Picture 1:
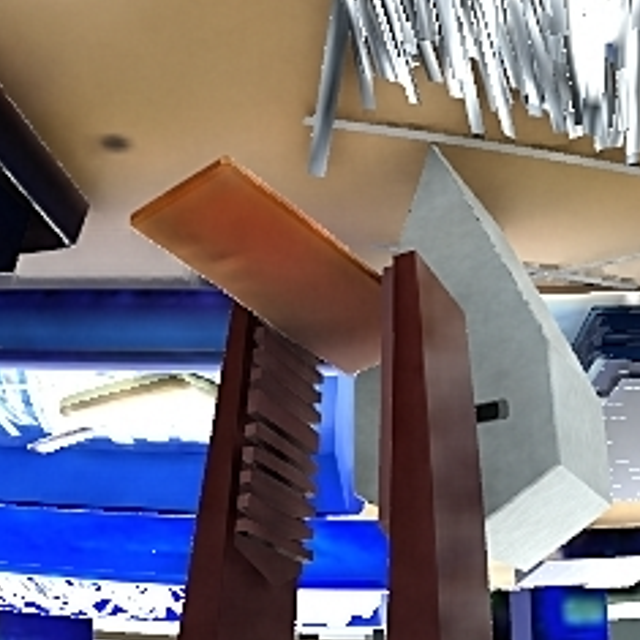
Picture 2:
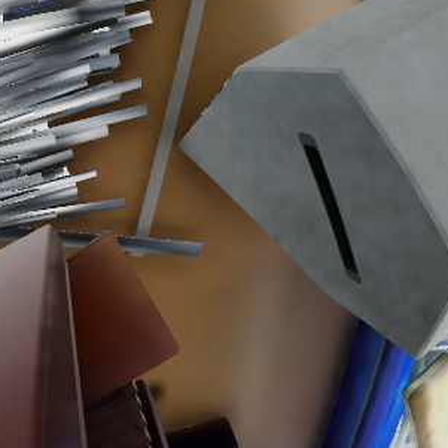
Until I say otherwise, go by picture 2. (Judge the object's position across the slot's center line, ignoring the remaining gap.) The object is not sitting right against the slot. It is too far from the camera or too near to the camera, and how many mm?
Too far from the camera, by 1.5 mm.
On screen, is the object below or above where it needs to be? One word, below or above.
above
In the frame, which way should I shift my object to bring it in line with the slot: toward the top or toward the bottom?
bottom
